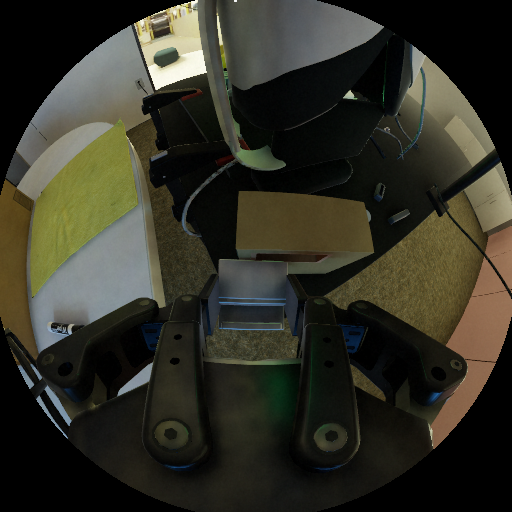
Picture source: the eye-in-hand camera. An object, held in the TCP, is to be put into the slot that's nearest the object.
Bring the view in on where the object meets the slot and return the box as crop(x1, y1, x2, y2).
crop(130, 110, 390, 370)
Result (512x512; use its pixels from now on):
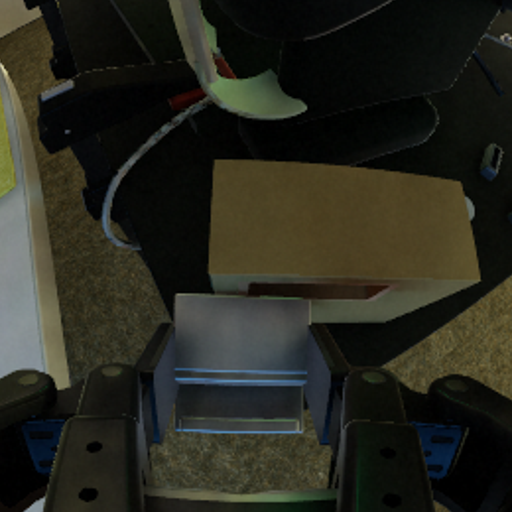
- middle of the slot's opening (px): (315, 292)
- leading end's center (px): (242, 304)
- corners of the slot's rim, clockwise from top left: (249, 282), (390, 285), (367, 299), (246, 297)
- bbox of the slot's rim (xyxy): [246, 282, 390, 299]
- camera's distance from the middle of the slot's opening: 11.6 cm
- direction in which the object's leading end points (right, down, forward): [0.01, -0.93, 0.38]
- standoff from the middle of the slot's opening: 2.9 mm
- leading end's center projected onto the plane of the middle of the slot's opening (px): (242, 296)
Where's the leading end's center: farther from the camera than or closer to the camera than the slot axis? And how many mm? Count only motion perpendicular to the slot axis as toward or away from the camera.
Can't tell exactly from this view: somewhere between 0.0 mm and 11.0 mm farther. A closer look or another angle would help.
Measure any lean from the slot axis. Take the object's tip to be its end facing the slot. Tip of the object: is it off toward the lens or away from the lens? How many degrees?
Away from the lens, 8°
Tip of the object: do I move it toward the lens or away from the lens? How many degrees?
Toward the lens, 8°
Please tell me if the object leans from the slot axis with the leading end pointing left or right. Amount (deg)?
0°
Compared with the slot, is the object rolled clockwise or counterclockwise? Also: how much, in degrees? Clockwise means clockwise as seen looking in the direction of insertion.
1° clockwise
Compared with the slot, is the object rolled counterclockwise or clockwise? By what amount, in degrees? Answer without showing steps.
1° clockwise
